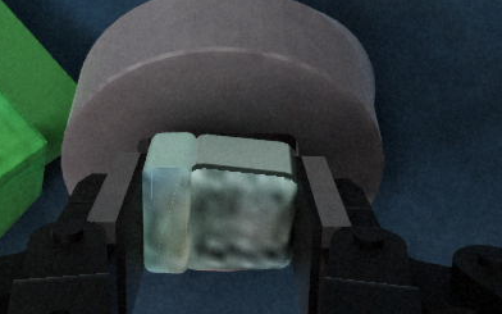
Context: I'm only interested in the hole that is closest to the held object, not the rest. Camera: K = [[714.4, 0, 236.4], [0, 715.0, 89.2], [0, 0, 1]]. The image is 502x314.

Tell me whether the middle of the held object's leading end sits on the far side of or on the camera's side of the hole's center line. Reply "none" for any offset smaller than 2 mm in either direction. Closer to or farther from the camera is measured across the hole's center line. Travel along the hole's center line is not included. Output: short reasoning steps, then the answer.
Leading end at [221, 181], hole at [222, 176]
Gap along the axis ≈ 6.8 mm
Pushed straight in, it lands at [222, 160]
Its miss has a component of 16.8 px towards the camera
Scale that way ≈ 2.86 px/mm
Offset = 16.8 / 2.86 = 5.9 mm
Answer: Camera's side

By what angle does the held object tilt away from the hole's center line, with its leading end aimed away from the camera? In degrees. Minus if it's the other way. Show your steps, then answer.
Leading end at [221, 181]
20 mm back along its center line: [220, 224]
If it were straight, that would be at [220, 251]
The difference has a component of 22.1 px towards the camera
At about 3.03 px/mm, that's 22.1 / 3.03 = 7.3 mm
Its rear end leans asin(7.3 / 20) = 21° that way, so its leading end points away from the camera
Answer: 21

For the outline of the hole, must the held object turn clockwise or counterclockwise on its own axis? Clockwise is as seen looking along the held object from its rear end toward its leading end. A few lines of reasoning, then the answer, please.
Across its leading end, its midline runs from [152, 179] to [290, 183]
Matched to the hole, that would run from [152, 187] to [290, 175]
So it's rolled about 8° clockwise
Answer: Counterclockwise

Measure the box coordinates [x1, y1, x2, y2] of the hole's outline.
[137, 133, 299, 220]

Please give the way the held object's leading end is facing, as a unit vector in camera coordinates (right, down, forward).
[-0.01, -0.32, 0.95]

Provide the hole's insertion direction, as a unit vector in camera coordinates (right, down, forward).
[0.00, -0.65, 0.76]

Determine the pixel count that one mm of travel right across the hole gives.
4.1

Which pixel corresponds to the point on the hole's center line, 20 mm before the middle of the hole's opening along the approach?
[221, 243]
